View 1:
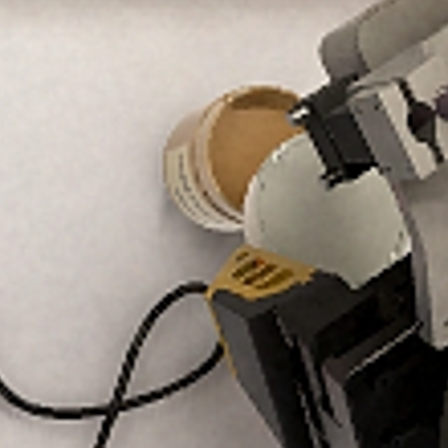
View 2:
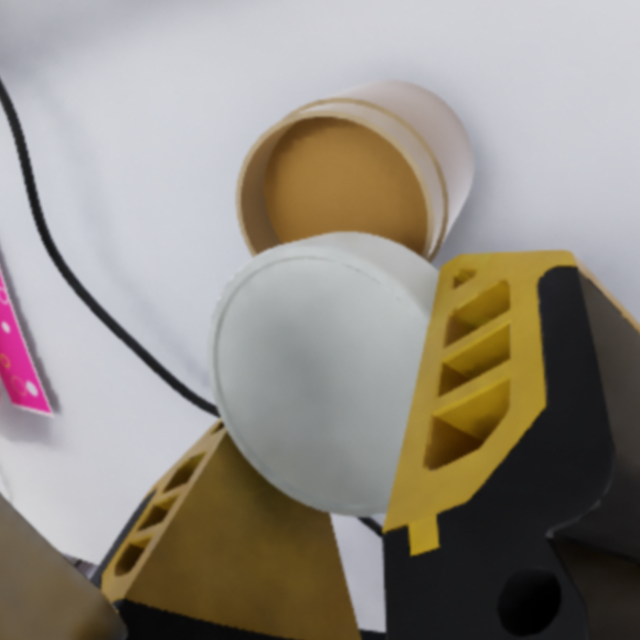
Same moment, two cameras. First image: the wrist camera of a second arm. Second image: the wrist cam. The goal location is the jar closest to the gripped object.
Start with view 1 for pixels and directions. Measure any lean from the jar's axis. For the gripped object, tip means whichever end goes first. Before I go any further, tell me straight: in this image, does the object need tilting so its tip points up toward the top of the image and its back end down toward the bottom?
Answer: Yes

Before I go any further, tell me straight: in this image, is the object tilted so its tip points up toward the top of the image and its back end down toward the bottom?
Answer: No

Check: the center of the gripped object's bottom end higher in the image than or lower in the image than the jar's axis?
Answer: Lower

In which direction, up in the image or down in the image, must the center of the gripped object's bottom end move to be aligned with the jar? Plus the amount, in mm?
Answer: Up, 26 mm

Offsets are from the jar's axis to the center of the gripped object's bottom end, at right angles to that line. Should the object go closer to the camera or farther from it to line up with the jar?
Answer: Closer

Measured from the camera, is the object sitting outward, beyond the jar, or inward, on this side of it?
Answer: Outward

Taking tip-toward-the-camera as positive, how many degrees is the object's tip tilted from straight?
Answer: -5 degrees

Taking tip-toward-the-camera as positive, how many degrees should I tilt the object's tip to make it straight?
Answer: 5 degrees
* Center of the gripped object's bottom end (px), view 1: (321, 222)
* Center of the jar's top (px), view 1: (269, 153)
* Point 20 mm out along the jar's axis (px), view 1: (289, 147)
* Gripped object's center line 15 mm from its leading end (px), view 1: (333, 210)
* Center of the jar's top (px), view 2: (329, 215)
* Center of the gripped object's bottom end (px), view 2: (356, 365)
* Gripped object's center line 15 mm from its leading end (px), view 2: (317, 391)
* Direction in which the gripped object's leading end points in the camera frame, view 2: [0.46, -0.15, 0.88]
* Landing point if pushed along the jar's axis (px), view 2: (387, 313)
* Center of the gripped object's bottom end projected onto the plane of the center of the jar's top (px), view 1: (295, 224)

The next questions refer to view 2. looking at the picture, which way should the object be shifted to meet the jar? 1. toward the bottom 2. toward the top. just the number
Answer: 2
